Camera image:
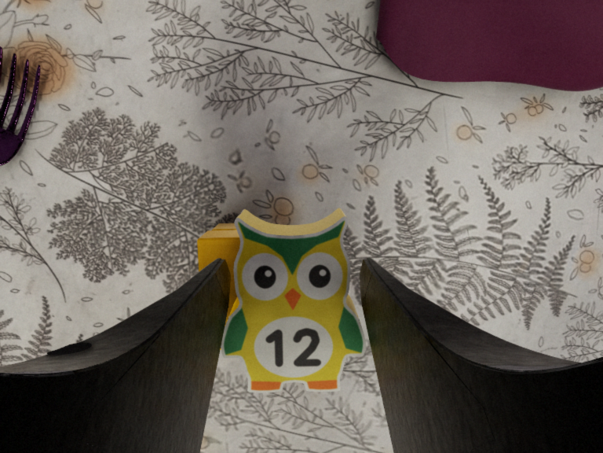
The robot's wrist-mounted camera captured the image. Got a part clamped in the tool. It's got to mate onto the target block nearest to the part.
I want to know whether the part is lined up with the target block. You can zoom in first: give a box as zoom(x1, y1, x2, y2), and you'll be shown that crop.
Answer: zoom(130, 170, 400, 440)
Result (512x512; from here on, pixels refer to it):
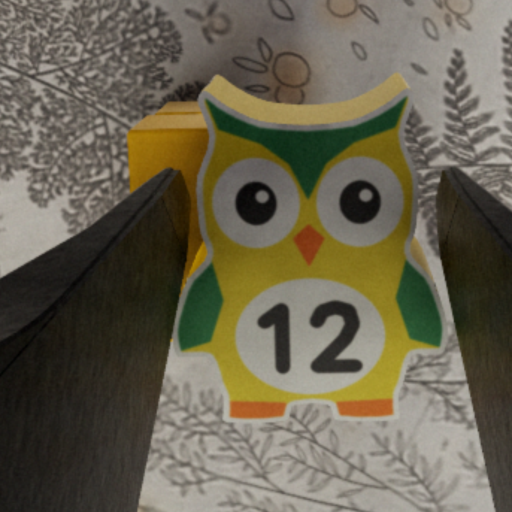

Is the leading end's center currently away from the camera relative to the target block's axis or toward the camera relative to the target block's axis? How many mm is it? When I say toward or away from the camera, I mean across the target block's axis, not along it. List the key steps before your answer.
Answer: Leading end at (309, 229), target block at (190, 237)
Gap along the axis ≈ 7.1 mm
Pushed straight on, it lands at (308, 220)
Its miss has a component of 26.8 px toward the camera
Scale that way ≈ 4.24 px/mm
Offset = 26.8 / 4.24 = 6.3 mm
Final answer: Toward, 6.3 mm

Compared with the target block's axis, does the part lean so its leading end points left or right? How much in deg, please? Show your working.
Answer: Leading end at (309, 229)
10 mm back along its center line: (309, 247)
If it were straight, that would be at (312, 243)
The difference has a component of 2.6 px left
At about 4.8 px/mm, that's 2.6 / 4.8 = 0.5 mm
Its back end leans asin(0.5 / 10) = 3° that way, so its leading end points right
Final answer: Right, 3°

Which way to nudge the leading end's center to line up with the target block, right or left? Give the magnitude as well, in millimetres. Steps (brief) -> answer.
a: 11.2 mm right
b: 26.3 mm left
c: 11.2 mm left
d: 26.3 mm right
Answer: Leading end at (309, 229), target block at (190, 237)
Gap along the axis ≈ 7.1 mm
Pushed straight on, it lands at (308, 220)
Its miss has a component of 115.4 px right
Scale that way ≈ 4.38 px/mm
Offset = 115.4 / 4.38 = 26.3 mm
Final answer: b

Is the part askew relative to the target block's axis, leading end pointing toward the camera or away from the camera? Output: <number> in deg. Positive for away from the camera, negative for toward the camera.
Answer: -5

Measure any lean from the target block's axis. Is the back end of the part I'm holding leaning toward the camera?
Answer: No.
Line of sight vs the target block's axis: 18°
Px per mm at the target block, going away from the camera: 4.3
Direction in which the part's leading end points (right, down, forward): [-0.01, -0.21, 0.98]
